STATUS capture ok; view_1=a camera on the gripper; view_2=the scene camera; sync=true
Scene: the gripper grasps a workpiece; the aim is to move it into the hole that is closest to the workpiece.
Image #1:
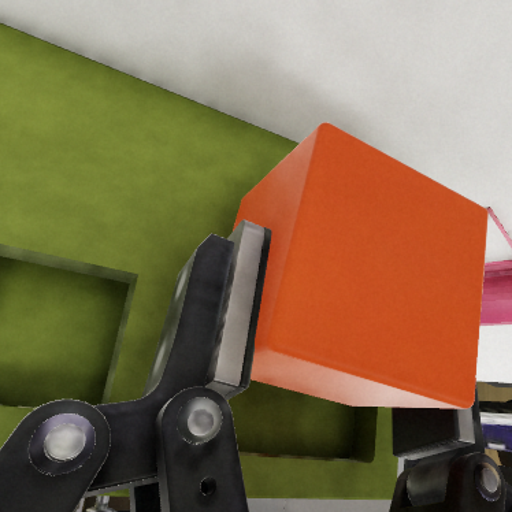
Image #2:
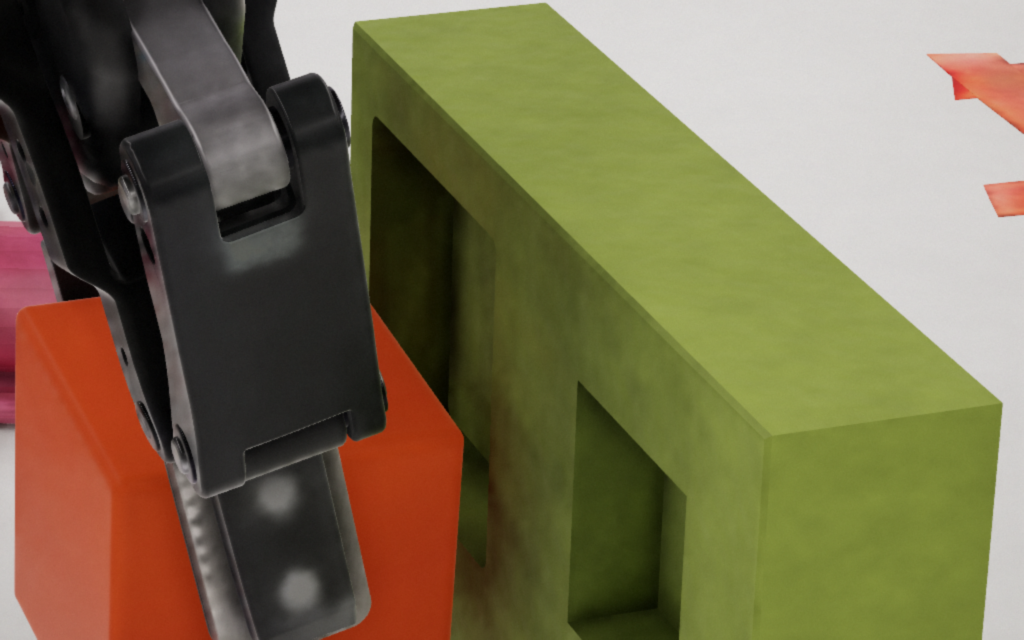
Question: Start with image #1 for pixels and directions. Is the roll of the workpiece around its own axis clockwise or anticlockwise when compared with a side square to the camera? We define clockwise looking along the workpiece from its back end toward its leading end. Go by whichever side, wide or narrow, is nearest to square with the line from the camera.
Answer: Clockwise
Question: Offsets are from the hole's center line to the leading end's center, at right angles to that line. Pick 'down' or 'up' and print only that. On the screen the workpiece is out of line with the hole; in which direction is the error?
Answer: up
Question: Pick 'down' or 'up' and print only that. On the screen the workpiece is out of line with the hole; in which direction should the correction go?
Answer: down
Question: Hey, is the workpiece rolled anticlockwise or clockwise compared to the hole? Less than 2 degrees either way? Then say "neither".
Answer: Clockwise
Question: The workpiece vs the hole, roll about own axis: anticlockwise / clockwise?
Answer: Clockwise
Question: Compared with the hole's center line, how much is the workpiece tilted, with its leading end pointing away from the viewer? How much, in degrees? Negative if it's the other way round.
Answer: 1
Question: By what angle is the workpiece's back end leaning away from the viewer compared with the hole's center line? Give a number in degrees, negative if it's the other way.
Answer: -1
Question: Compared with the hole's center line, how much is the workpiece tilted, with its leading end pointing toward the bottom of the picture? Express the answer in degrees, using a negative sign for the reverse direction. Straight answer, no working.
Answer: 1
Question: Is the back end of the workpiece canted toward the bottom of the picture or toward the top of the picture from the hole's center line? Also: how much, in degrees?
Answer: Up, 1 degree
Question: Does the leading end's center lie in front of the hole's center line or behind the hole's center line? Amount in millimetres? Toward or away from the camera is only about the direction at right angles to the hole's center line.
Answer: In front, 6 mm
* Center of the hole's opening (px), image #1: (313, 371)
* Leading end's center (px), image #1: (297, 302)
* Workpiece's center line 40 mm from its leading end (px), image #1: (375, 273)
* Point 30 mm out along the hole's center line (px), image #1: (368, 366)
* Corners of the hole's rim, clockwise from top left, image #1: (248, 273), (384, 307), (374, 463), (219, 454)
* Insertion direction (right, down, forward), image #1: [-0.53, 0.23, 0.82]
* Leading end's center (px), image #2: (396, 493)
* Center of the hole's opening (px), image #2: (428, 338)
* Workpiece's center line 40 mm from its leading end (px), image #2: (128, 535)
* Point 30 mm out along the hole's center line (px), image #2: (229, 363)
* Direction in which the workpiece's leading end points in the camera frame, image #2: [0.93, -0.13, 0.35]
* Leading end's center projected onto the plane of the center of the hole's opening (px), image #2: (454, 485)
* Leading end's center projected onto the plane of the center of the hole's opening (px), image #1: (284, 307)
